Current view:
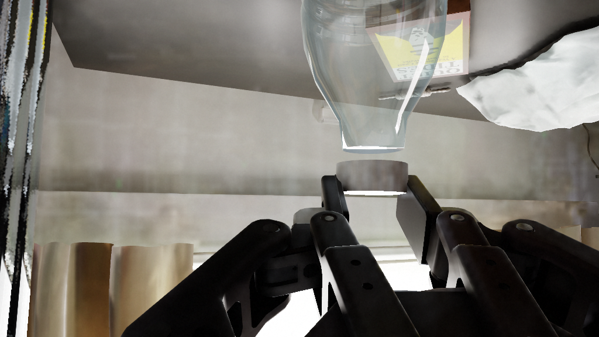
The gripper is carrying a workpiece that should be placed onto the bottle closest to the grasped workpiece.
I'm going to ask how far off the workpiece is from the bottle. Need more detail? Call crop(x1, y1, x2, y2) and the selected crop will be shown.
crop(320, 120, 430, 230)
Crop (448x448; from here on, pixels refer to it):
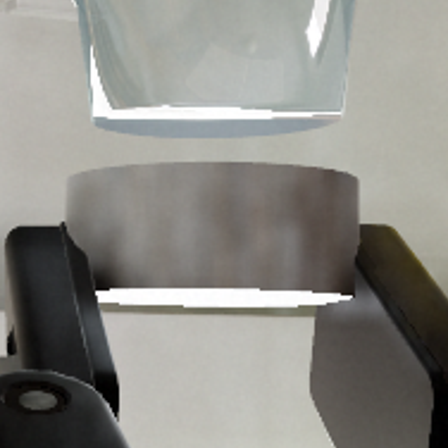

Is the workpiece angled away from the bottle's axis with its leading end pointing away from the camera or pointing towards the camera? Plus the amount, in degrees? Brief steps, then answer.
If it were straight, the workpiece would be seen about 83° from end-on
It's seen about 83° from end-on
Its rear end leans 83 - 83 = 0°
Answer: 0°

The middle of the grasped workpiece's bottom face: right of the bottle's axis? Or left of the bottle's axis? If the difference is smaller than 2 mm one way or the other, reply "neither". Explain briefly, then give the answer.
Leading end at [209, 181], bottle at [216, 120]
Gap along the axis ≈ 5.8 mm
Pushed straight on, it lands at [208, 126]
Its miss has a component of 7.3 px left
Scale that way ≈ 9.96 px/mm
Offset = 7.3 / 9.96 = 0.7 mm
Answer: neither

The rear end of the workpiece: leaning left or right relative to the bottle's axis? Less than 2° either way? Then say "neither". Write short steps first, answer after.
Leading end at [209, 181]
10 mm back along its center line: [209, 278]
If it were straight, that would be at [211, 278]
The difference has a component of 1.5 px left
At about 9.95 px/mm, that's 1.5 / 9.95 = 0.2 mm
Its rear end leans asin(0.2 / 10) = 1° that way, so its leading end points right
Answer: neither

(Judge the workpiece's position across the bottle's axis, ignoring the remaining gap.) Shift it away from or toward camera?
Toward

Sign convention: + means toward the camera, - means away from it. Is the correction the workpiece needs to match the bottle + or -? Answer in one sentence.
The correction is +.
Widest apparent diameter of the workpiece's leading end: 292 px
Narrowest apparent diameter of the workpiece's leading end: 37 px
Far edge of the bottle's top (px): [216, 138]
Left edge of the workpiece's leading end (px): [65, 181]
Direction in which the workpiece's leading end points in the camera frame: [0.02, -0.99, 0.12]
